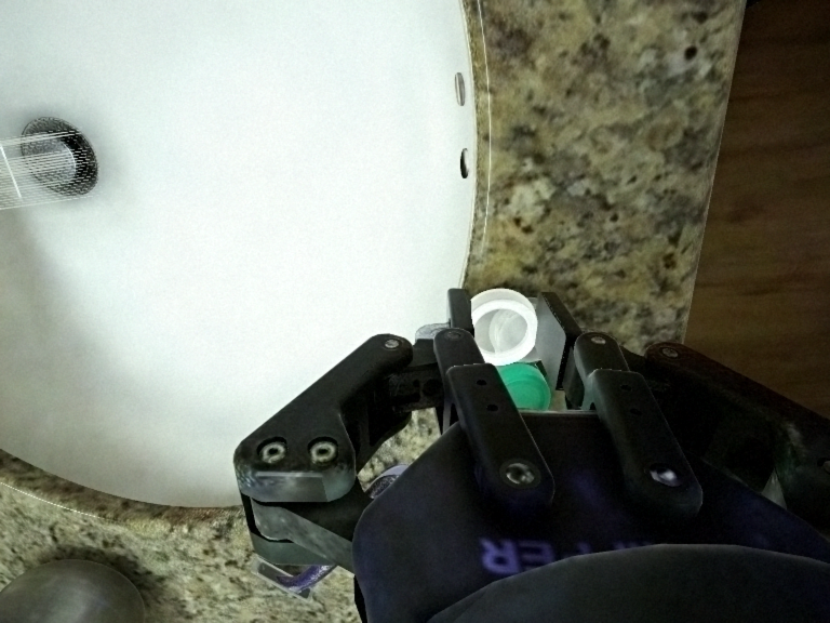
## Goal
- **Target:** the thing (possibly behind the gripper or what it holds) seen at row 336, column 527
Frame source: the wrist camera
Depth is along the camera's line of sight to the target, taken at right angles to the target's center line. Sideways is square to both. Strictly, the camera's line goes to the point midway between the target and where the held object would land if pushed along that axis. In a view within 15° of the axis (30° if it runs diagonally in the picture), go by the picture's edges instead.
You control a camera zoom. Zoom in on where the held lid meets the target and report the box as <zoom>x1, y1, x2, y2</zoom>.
<zoom>380, 200, 590, 410</zoom>
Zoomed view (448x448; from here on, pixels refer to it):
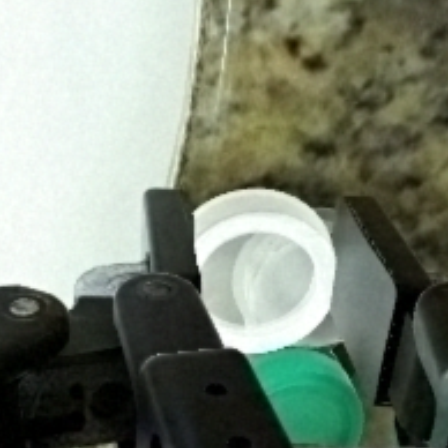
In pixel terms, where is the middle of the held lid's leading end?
[249, 264]
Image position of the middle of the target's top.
[314, 291]
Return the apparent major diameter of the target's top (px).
136 px
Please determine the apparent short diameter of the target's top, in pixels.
114 px
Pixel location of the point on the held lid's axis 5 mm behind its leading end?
[253, 276]
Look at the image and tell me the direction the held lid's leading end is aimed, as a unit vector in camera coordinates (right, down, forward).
[0.02, -0.43, 0.90]
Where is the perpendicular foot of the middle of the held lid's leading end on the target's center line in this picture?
[322, 310]
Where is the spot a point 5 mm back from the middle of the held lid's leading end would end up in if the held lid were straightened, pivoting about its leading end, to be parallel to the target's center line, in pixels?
[253, 276]
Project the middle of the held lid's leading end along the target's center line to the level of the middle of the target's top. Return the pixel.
[243, 247]
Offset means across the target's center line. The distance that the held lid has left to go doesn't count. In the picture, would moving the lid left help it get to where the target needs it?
No
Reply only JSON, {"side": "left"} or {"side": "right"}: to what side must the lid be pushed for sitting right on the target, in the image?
{"side": "right"}
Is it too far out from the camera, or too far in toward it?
Too far in toward the camera, 15.3 mm.
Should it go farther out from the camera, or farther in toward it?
Farther out from the camera, 15.3 mm.
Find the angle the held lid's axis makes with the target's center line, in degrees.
1 degree
